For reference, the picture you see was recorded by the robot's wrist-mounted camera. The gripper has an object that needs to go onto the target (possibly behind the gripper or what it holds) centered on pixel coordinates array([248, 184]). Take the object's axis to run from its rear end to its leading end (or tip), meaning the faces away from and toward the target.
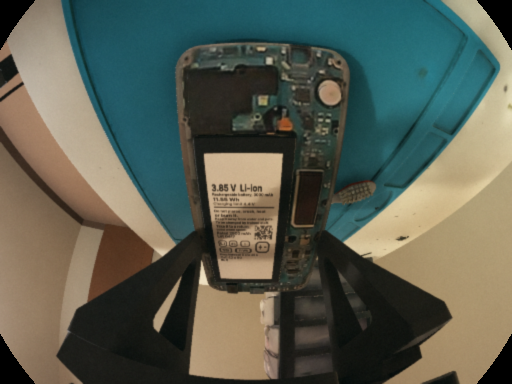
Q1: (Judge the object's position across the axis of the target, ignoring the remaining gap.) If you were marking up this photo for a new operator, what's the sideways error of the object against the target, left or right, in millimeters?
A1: Right, 8 mm
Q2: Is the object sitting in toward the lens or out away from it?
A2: in
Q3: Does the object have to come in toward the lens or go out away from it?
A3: out
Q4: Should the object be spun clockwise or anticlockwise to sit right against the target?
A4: clockwise
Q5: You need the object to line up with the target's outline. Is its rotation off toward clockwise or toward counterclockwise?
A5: It's off toward counterclockwise.
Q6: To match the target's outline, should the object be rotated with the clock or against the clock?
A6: with
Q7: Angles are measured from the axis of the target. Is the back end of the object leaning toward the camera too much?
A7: Yes
